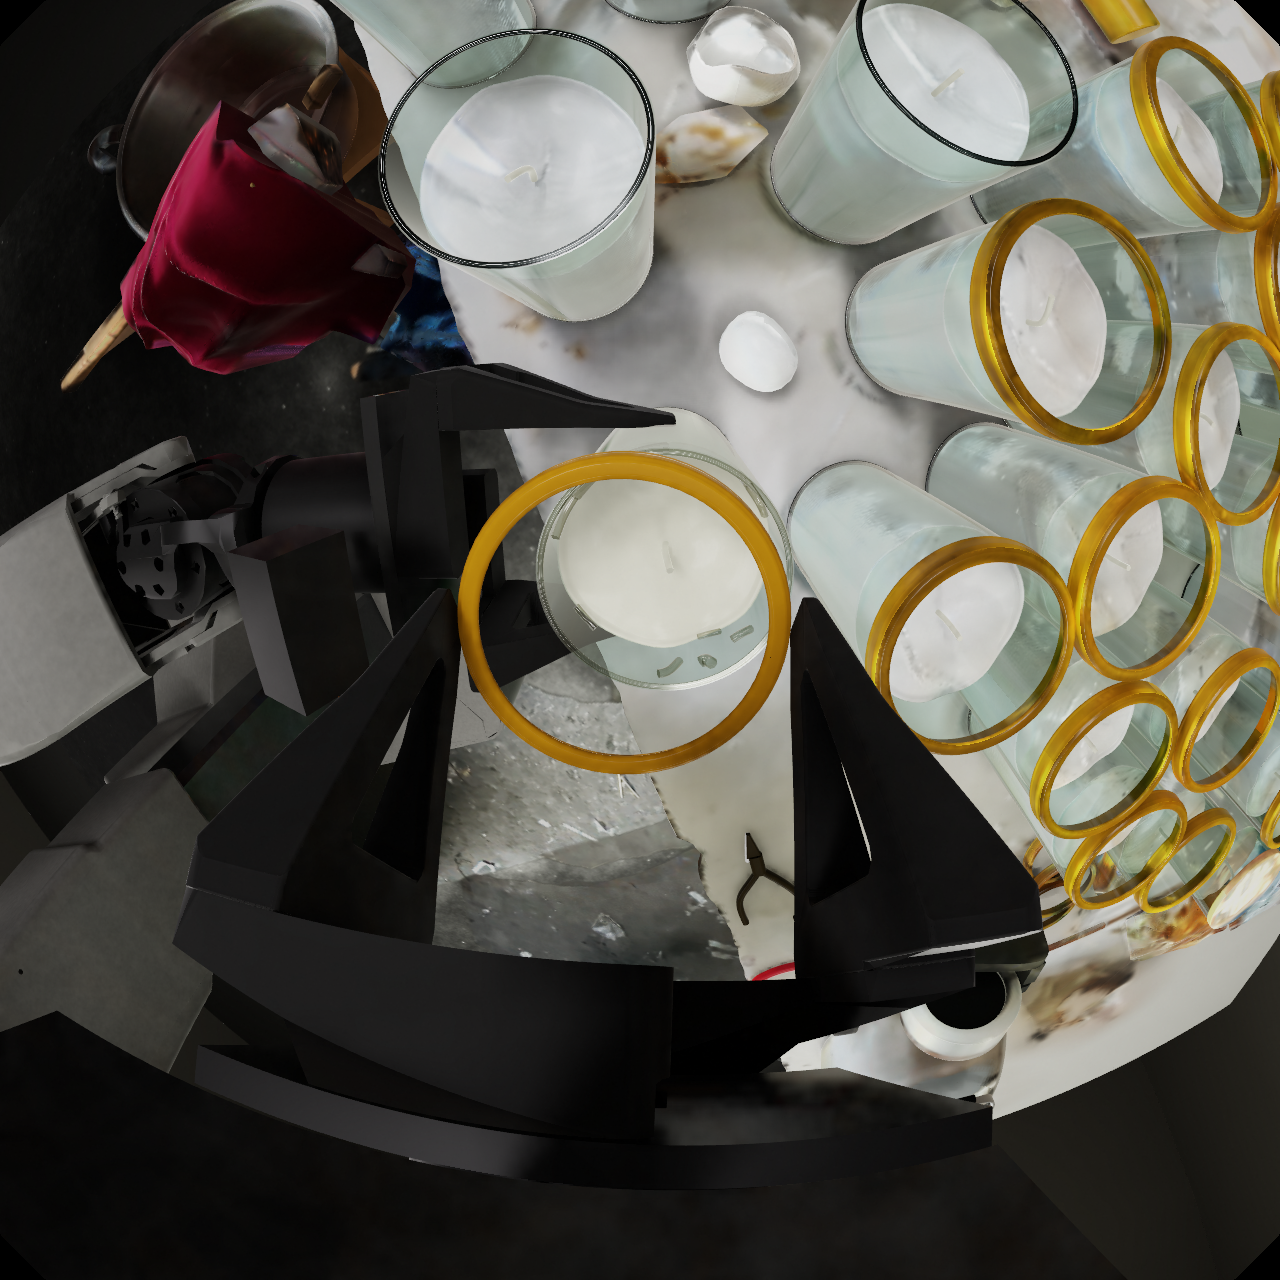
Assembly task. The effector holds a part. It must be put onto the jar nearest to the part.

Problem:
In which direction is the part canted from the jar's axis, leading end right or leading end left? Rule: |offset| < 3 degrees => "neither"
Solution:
neither

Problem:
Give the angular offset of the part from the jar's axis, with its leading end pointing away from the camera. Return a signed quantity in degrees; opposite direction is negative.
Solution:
7

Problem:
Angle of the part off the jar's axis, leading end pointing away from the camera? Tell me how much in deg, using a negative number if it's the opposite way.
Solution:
7

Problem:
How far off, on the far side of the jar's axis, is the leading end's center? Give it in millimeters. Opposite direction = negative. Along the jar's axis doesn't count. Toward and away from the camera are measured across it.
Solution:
1.6

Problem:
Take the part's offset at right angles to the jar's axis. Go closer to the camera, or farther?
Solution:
Closer.

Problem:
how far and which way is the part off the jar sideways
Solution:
9.1 mm left

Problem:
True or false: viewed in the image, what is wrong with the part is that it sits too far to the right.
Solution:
False
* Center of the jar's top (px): [664, 578]
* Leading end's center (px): [623, 617]
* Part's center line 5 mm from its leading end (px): [622, 623]
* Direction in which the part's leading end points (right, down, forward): [0.02, -0.33, 0.94]
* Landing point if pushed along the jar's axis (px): [630, 580]
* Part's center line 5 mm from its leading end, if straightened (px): [622, 626]
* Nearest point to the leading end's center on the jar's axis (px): [664, 614]
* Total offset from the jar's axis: 9.3 mm
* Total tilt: 7 degrees
